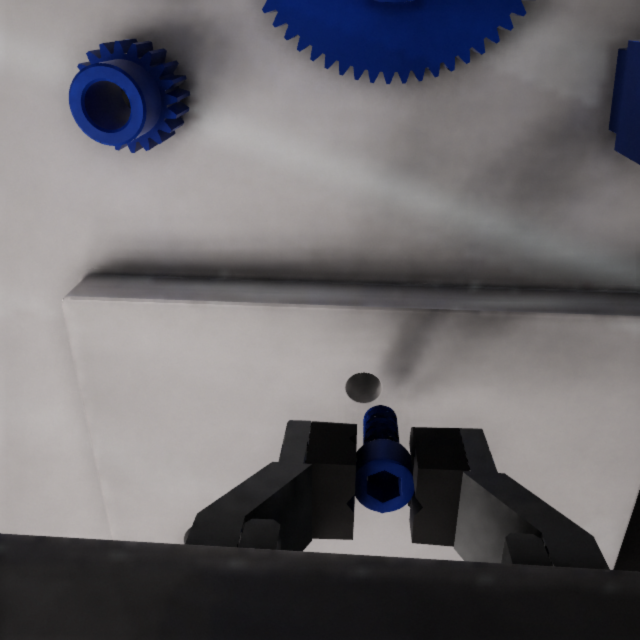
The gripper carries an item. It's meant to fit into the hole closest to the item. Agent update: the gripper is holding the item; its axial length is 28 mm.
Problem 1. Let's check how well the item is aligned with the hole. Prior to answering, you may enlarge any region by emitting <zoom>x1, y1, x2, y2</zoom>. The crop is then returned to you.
<zoom>280, 320, 480, 520</zoom>
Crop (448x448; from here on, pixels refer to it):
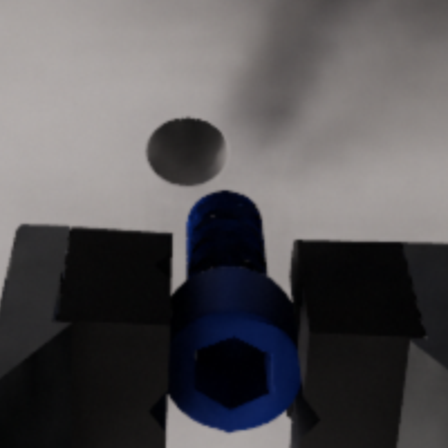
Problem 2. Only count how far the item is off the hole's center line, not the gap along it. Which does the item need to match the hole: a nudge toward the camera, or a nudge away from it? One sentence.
It needs a nudge toward the camera.
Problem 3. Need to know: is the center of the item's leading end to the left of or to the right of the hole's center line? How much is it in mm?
right, 4.0 mm
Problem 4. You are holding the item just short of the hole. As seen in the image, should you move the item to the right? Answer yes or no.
No
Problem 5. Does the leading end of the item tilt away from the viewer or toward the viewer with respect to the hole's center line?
away
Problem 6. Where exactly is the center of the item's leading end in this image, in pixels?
[224, 221]
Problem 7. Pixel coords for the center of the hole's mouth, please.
[187, 152]
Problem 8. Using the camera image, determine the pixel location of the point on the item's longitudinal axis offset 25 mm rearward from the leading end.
[231, 352]
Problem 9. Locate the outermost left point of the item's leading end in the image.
[186, 221]
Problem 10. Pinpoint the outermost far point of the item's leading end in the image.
[224, 255]
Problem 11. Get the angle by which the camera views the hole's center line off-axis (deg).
34°
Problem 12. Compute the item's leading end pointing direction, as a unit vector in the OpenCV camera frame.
[0.07, -0.32, 0.95]
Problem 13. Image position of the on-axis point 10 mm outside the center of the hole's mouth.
[186, 205]
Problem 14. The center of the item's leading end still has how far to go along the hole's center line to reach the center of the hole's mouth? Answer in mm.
8.4 mm
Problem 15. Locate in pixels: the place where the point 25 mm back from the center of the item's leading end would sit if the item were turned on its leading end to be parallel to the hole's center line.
[229, 386]
